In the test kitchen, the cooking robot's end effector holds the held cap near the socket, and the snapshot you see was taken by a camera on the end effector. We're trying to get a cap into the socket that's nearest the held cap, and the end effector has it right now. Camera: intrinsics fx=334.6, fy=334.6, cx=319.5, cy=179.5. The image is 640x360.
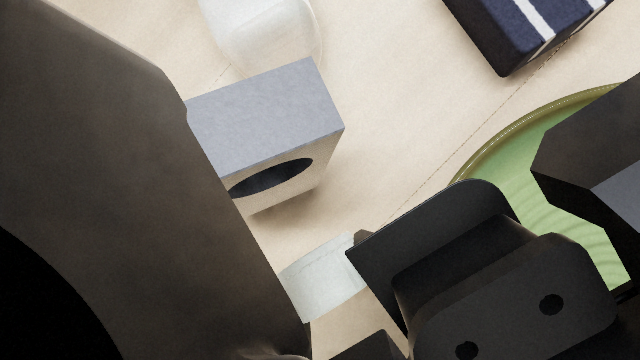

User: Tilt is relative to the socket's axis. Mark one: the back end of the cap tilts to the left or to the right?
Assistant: right

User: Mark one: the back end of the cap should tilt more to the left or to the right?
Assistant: left

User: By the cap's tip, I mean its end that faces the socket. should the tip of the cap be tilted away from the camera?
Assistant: no

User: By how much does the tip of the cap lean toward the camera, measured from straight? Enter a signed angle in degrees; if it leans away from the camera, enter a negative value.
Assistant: -6.2°

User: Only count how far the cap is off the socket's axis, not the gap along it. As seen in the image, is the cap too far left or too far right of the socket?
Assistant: Too far right

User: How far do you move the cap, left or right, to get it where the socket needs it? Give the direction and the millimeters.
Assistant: 3.4 mm left
